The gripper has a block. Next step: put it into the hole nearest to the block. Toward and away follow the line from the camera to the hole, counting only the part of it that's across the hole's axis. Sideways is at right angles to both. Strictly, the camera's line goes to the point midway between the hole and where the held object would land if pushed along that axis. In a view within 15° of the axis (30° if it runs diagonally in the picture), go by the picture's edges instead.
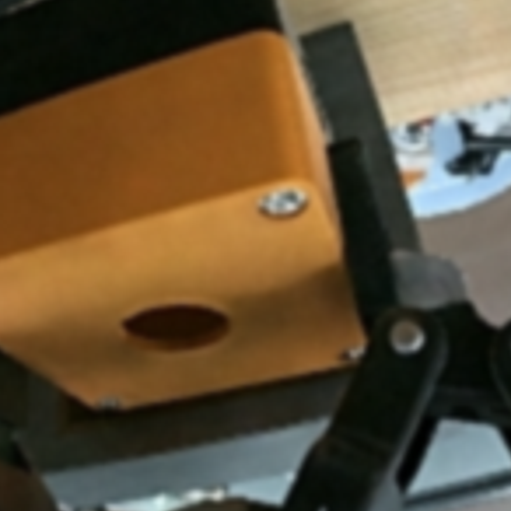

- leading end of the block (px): [223, 272]
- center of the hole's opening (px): [193, 280]
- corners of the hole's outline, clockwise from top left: [74, 220], [310, 146], [353, 362], [66, 425]
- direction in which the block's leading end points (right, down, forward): [0.36, 0.43, 0.83]
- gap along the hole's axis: 5.3 mm
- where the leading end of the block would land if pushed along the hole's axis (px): [230, 282]
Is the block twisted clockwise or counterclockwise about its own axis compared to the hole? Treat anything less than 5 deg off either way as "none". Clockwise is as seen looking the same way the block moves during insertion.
none
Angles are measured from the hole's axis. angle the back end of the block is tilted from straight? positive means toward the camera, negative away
+5°
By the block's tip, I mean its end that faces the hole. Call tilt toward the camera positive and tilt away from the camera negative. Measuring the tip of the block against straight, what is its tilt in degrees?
-5°
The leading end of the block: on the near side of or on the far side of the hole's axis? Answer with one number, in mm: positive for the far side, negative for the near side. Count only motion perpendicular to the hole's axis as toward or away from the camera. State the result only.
-7.8
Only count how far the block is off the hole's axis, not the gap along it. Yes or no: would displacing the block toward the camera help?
No
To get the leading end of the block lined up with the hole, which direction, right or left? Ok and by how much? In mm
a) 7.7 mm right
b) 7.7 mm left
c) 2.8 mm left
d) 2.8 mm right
b
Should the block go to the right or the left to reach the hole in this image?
The left
